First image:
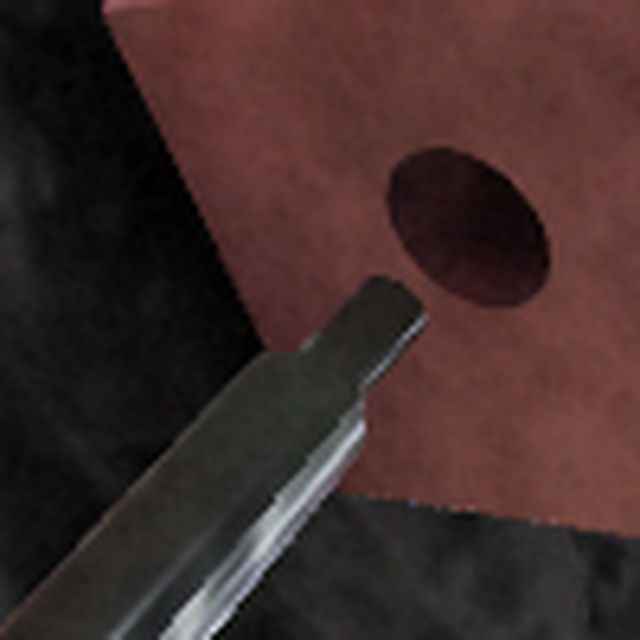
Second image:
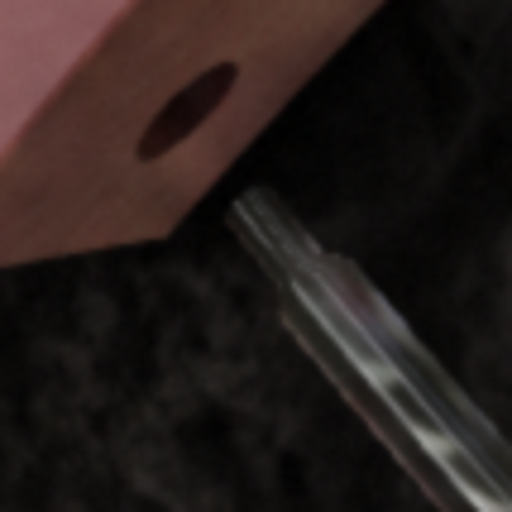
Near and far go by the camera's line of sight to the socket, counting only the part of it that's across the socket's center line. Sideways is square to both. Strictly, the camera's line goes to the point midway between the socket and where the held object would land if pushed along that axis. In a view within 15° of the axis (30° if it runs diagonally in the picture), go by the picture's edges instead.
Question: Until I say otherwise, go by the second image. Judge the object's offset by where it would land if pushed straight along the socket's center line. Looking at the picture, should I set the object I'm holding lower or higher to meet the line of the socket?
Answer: higher

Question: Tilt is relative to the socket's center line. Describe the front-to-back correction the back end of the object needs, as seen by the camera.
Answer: Leaning away from the camera

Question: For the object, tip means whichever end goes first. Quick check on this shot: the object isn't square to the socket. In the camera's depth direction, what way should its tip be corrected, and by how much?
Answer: Toward the camera, 6°

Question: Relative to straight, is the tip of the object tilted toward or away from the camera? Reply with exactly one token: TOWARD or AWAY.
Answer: AWAY

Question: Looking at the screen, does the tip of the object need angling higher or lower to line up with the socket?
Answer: Lower

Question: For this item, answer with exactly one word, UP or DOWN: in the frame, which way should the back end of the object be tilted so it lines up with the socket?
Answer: UP

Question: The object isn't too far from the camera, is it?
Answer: No, it isn't.

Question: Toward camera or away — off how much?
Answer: 2 mm toward the camera.
